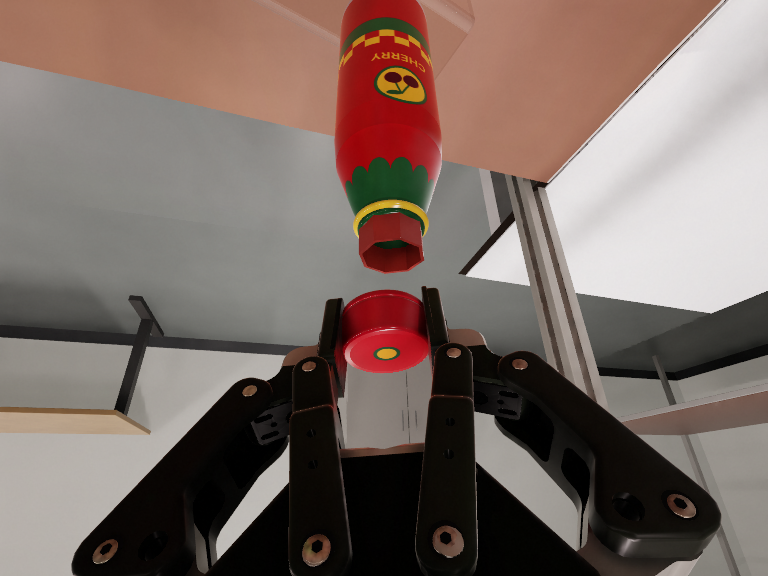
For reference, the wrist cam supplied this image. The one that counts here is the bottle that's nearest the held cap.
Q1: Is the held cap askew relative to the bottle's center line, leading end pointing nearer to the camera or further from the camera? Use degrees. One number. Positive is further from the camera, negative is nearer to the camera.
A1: 11
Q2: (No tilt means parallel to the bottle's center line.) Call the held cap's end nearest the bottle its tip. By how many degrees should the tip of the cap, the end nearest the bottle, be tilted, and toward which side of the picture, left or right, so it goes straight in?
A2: 3° to the right
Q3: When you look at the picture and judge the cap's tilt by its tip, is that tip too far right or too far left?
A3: The tip is too far left.
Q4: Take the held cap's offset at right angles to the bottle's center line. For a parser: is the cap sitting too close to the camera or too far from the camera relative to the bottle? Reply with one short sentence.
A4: It is too far from the camera.
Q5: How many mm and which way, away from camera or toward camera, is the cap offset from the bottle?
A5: 1.8 mm away from the camera.
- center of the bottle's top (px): [392, 257]
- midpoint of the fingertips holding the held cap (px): [384, 310]
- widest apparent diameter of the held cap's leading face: 85 px
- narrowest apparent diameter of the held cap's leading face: 49 px
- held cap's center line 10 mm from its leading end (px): [385, 334]
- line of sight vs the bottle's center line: 57 deg
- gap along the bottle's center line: 27.9 mm
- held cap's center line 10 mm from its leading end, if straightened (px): [384, 337]
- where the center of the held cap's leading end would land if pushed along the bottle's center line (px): [382, 259]
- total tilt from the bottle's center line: 12 deg
